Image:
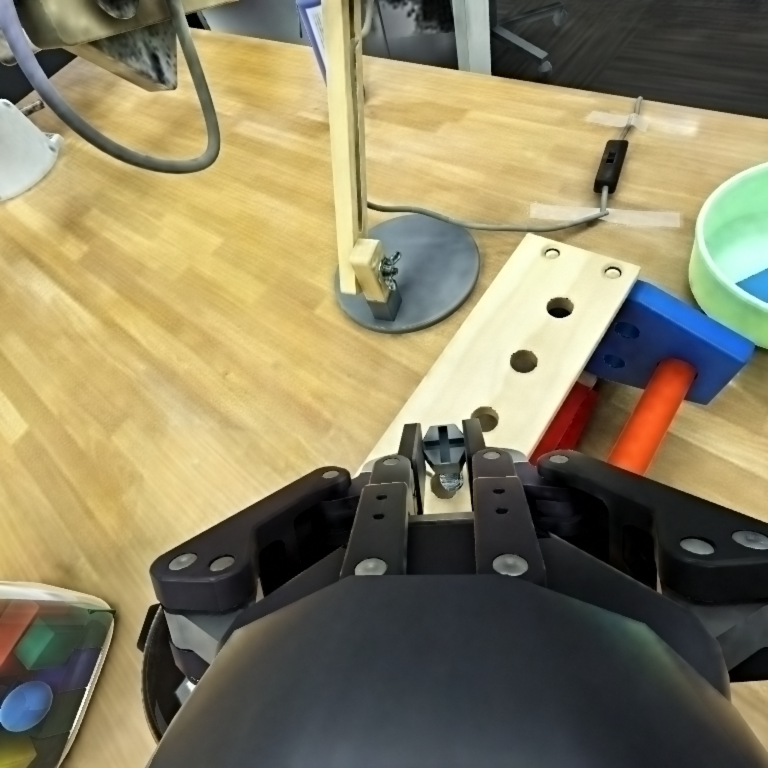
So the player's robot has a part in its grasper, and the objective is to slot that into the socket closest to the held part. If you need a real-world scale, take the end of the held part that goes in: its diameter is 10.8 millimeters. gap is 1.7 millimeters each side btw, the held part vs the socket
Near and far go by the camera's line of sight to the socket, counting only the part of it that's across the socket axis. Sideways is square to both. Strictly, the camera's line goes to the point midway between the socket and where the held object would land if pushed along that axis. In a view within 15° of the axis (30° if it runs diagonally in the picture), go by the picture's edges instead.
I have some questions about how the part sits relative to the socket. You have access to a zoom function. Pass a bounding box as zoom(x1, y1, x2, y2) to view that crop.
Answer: zoom(410, 430, 510, 530)
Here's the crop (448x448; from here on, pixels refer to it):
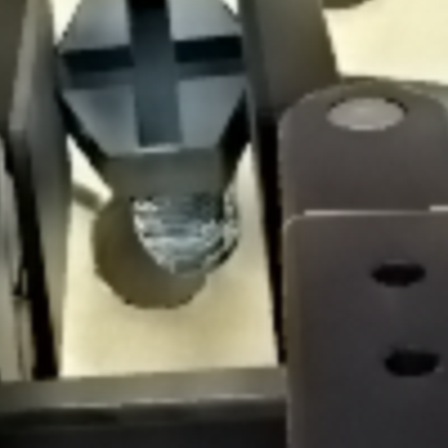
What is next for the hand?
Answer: Tilt the part's back end 4° to the left and 2° toward the viewer, pivoting on its leading end. Move the part 4 mm to the left and 3 mm away from the viewer. Then guide it straight in.
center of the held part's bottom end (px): (194, 245)
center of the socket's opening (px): (155, 242)
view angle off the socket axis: 16°
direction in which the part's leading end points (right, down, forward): [0.20, 0.51, 0.84]
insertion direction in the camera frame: [0.25, 0.45, 0.86]
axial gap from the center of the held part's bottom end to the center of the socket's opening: 2 mm
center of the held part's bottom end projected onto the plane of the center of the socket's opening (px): (196, 250)
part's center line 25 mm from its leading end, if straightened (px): (165, 182)
